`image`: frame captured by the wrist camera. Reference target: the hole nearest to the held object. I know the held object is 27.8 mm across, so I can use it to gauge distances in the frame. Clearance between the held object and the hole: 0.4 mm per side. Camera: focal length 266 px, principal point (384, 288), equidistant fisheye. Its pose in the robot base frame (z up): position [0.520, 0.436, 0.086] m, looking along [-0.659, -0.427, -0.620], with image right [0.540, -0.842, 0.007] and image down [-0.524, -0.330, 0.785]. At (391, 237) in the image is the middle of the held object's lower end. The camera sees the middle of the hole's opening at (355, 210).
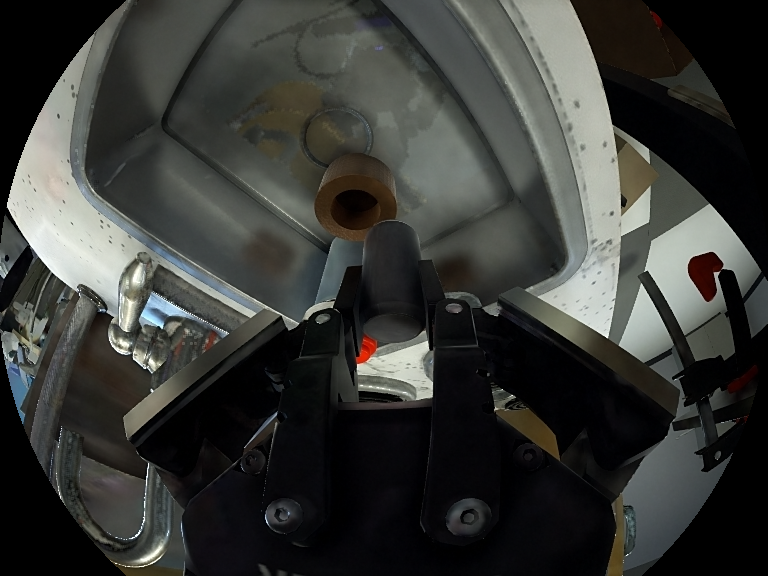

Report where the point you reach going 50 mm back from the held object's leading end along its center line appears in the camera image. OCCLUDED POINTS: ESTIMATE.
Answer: (392, 320)
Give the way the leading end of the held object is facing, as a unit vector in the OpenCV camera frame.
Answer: [0.01, -0.77, 0.64]
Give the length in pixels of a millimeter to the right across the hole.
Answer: 1.8
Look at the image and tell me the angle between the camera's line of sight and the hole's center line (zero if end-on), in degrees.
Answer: 35 degrees
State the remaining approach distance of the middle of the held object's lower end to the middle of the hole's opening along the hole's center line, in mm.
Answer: 20.2 mm
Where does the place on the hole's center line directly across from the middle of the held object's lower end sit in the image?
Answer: (352, 233)
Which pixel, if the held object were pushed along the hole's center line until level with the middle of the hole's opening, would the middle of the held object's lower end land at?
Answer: (390, 215)
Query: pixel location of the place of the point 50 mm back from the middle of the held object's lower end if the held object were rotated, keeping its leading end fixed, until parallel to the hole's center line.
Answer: (394, 321)
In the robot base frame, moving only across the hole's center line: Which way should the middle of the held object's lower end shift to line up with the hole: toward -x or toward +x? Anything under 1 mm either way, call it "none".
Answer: -x
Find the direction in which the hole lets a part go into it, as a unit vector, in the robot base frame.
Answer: [0.00, 0.00, -1.00]
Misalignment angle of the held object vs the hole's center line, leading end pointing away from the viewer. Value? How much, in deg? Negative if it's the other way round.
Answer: 1
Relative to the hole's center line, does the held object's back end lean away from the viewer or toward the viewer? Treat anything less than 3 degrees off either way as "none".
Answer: none
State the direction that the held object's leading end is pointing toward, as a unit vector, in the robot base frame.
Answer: [-0.01, -0.03, -1.00]
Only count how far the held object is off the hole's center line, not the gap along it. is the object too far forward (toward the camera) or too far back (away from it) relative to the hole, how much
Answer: too far back, 1.9 mm
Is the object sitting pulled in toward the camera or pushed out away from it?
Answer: Pushed out away from the camera, 1.9 mm.
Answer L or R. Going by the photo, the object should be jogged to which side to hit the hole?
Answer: L
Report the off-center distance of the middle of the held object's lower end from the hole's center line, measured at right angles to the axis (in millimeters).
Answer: 20.3 mm
